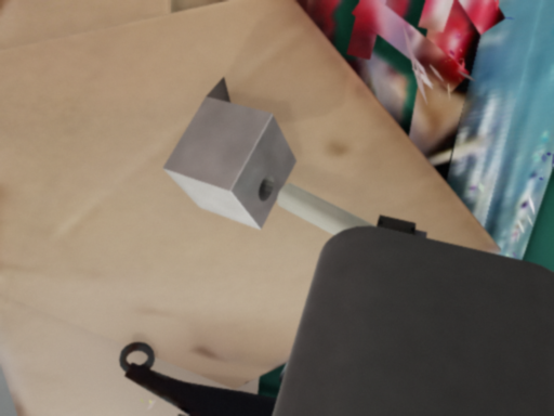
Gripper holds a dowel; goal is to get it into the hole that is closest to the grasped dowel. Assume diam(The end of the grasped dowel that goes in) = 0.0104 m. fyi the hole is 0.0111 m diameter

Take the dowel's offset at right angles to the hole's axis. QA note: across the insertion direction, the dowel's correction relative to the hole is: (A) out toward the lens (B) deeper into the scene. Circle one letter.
A

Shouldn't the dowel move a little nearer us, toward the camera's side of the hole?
Yes

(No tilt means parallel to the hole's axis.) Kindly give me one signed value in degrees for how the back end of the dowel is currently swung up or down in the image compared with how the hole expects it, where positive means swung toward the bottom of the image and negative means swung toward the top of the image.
+8°

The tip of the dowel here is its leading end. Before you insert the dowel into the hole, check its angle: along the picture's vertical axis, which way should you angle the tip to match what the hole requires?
Down
